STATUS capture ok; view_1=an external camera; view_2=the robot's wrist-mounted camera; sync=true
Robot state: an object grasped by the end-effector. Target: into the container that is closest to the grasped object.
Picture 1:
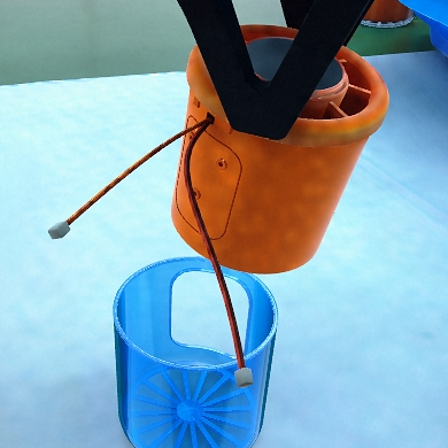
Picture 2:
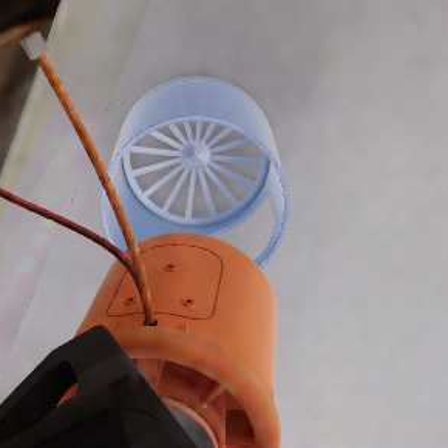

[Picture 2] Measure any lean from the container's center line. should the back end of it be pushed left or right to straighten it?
right
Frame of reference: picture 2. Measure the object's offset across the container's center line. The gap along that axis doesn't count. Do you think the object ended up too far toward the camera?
No
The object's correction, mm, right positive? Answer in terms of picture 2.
1.3 mm
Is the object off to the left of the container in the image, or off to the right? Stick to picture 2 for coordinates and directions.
It's off to the left.
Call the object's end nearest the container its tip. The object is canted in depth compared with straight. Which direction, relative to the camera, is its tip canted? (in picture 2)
Toward the camera
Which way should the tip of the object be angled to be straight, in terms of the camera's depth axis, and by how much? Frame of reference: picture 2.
Away from the camera, 5.7°
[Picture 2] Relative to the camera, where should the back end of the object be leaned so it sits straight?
Toward the camera
